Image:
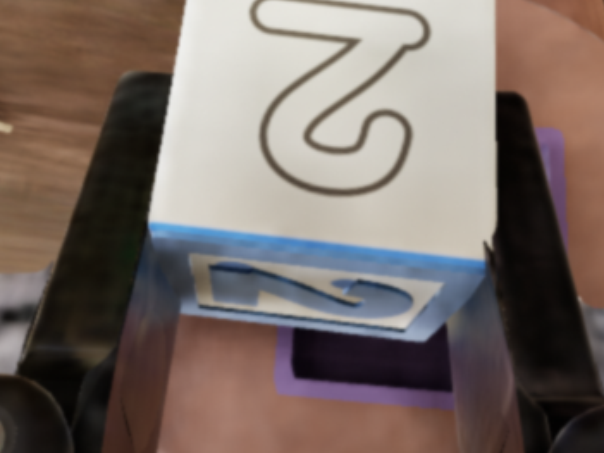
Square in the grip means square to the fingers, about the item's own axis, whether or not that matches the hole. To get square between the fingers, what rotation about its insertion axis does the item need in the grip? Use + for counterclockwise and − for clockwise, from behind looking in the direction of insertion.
2°
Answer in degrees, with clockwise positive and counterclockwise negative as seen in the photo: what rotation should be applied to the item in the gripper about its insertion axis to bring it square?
-2°
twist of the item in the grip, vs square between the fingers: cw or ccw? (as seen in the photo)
cw
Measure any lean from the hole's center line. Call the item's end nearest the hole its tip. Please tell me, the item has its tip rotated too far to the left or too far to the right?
Too far to the left.
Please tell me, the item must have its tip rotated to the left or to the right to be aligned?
To the right.
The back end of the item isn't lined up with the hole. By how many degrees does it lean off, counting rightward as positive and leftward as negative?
+2°
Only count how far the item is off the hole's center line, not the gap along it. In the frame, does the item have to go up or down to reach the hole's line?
It has to go down in the frame.
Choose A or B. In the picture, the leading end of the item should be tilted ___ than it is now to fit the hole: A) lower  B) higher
B
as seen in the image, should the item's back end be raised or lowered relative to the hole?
it should be lowered.
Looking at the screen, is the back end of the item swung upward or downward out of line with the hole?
upward
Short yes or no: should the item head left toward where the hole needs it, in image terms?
No
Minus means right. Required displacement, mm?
-14.6 mm
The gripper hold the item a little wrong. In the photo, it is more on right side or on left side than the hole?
Left side
